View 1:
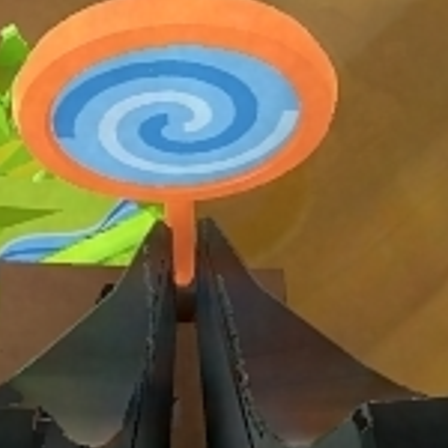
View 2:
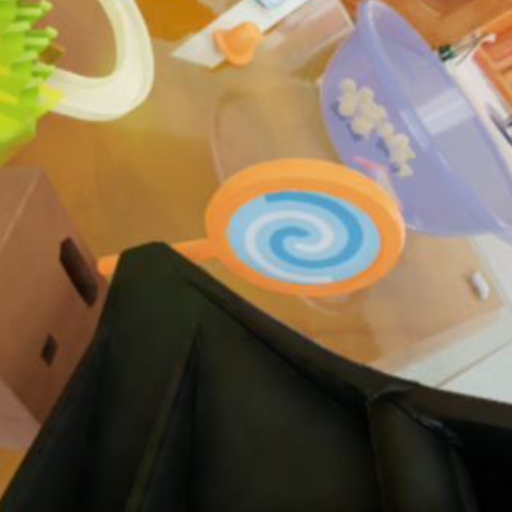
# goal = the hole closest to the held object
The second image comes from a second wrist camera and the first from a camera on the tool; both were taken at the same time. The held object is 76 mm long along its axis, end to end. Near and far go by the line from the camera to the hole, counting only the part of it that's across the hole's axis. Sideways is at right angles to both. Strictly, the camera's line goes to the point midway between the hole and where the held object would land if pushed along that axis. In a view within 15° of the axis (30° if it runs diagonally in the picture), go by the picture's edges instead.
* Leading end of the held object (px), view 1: (181, 276)
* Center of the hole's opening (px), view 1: (161, 303)
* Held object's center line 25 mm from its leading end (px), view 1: (179, 213)
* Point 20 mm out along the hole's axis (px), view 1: (181, 266)
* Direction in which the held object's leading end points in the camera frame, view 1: [0.04, 0.58, 0.81]
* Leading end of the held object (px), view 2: (99, 267)
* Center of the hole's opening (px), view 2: (79, 273)
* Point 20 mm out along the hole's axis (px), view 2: (152, 276)
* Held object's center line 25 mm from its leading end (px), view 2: (184, 252)
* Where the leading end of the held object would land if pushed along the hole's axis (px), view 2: (90, 266)
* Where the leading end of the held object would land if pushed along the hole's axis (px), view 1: (178, 281)
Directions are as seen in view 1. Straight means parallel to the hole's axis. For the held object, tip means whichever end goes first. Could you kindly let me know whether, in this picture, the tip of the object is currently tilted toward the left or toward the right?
The tip is tilted toward the right.
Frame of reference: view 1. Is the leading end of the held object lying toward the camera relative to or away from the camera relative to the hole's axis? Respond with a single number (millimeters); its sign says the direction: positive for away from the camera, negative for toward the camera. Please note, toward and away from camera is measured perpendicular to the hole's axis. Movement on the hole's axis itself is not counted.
5.6
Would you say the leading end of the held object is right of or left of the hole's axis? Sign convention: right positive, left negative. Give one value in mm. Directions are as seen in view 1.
0.9
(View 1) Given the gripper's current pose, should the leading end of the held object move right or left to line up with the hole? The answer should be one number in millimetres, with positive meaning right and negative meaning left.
-0.9
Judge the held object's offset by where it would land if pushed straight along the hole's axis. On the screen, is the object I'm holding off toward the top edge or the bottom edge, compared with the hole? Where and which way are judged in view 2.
top
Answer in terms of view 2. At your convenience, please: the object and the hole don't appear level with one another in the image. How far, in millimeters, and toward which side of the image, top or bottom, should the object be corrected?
Toward the bottom, 1.7 mm
